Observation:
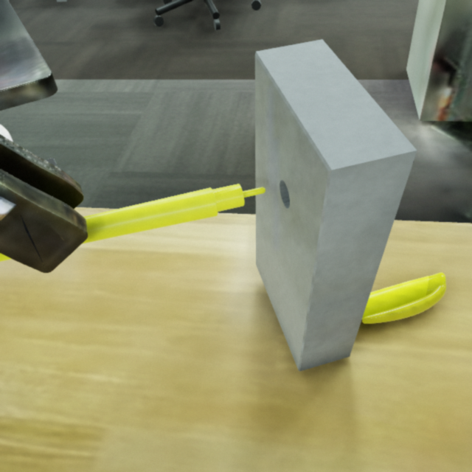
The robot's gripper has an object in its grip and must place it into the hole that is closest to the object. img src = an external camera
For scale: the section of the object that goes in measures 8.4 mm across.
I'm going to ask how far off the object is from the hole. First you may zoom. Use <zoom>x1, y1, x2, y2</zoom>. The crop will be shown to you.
<zoom>170, 120, 330, 280</zoom>
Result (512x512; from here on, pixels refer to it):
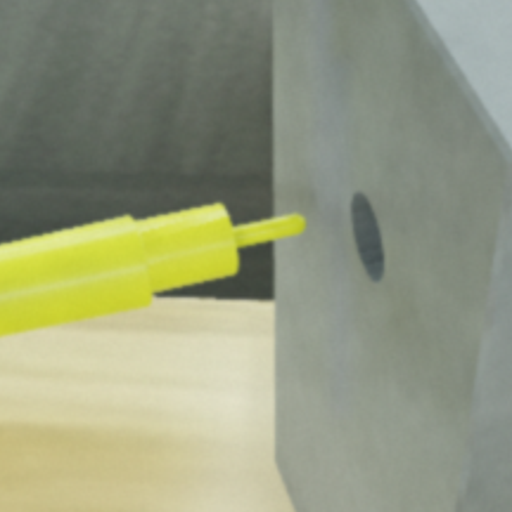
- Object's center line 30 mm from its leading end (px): [56, 275]
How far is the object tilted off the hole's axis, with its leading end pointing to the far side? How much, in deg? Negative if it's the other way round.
2
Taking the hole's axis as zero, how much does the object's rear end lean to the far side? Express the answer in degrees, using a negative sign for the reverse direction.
-2
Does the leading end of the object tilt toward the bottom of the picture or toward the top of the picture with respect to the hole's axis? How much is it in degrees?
Down, 1°
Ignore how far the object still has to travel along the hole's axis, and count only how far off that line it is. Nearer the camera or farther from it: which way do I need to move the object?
Nearer the camera.
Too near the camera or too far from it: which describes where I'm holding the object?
Too far from it.
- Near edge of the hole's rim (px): [380, 234]
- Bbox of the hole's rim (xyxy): [351, 191, 384, 282]
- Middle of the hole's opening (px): [367, 237]
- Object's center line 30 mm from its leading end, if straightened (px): [56, 279]
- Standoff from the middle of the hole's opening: 4.7 mm
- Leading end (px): [305, 222]
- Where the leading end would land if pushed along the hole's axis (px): [342, 213]
